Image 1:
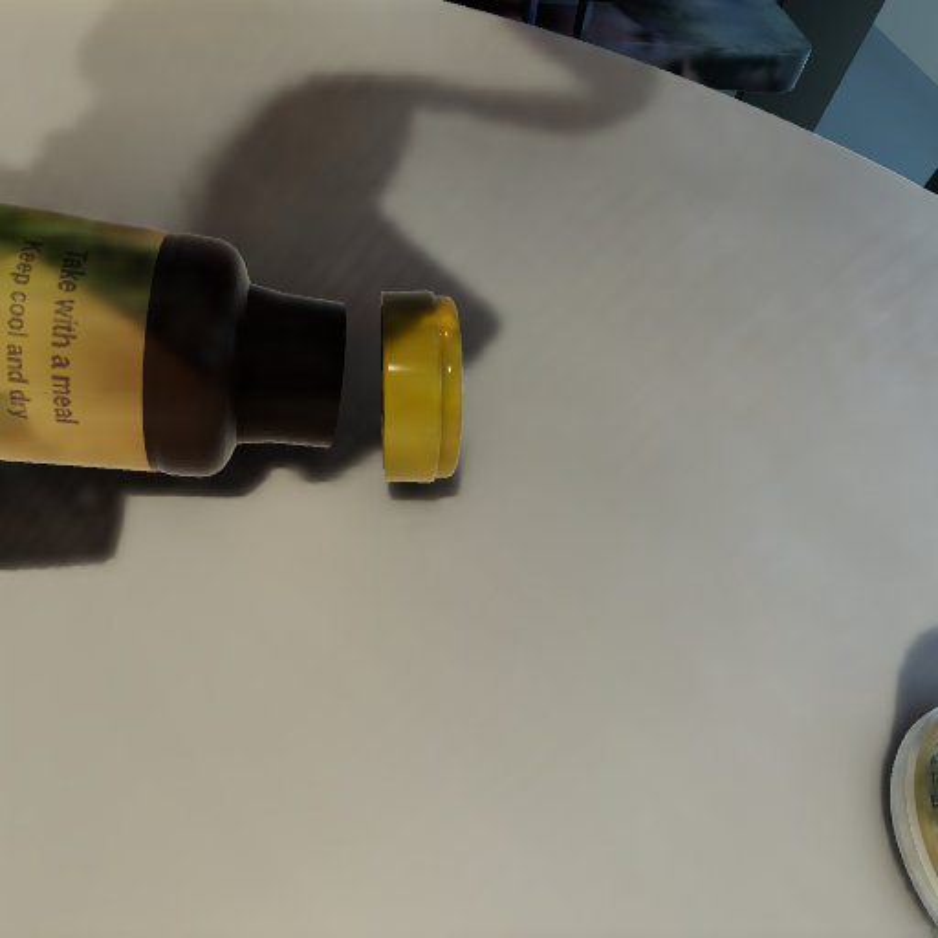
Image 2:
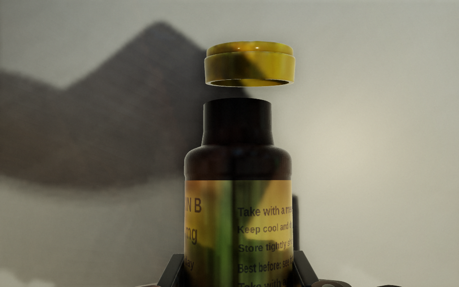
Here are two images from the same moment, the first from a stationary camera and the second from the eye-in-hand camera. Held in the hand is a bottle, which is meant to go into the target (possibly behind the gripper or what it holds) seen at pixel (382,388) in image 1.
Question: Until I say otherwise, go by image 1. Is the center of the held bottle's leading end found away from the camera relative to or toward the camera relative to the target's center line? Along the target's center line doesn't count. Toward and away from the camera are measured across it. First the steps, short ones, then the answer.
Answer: Image 1: leading end at (335, 376), target at (382, 388)
Image 2: leading end at (237, 106), target at (249, 83)
Let g be the gap along the axis, d the offset away from image 1's camera, and s the offset downward in image 1
s ≈ -2.6 mm
In image 1 it looks 10.4 mm out along the axis: 1.0 g + 0.01 d = 10.4
In image 2 it looks -5.6 mm across the axis (right is positive): -0.67 d + 0.74 s = -5.6
Solving: g = 10.3 mm, d = 5.5 mm
Answer: away
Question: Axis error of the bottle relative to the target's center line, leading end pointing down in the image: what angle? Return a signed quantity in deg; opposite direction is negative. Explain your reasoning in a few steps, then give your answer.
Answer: Leading end at (335, 376)
50 mm back along its center line: (82, 344)
If it were straight, that would be at (95, 374)
The difference has a component of 29.1 px up in the image
At about 4.93 px/mm, that's 29.1 / 4.93 = 5.9 mm
Its tail end leans asin(5.9 / 50) = 7° that way, so its leading end points down in the image
Answer: 7
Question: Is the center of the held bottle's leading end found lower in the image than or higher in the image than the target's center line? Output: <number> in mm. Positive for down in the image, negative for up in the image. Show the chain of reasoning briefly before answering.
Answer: Leading end at (335, 376), target at (382, 388)
Gap along the axis ≈ 10.3 mm
Pushed straight in, it lands at (381, 376)
Its miss has a component of 11.8 px up in the image
Scale that way ≈ 4.55 px/mm
Offset = 11.8 / 4.55 = 2.6 mm
Answer: -2.6
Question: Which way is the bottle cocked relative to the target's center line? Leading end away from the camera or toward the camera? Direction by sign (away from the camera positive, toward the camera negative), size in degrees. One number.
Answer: 9
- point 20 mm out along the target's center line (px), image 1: (288, 387)
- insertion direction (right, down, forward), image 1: [0.99, -0.02, 0.14]
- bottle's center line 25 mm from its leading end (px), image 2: (237, 158)
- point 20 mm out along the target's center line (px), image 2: (249, 126)
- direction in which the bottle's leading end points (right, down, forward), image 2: [0.00, -0.99, 0.11]
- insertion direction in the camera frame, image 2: [0.00, -1.00, -0.08]
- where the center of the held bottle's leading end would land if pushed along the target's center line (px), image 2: (237, 83)
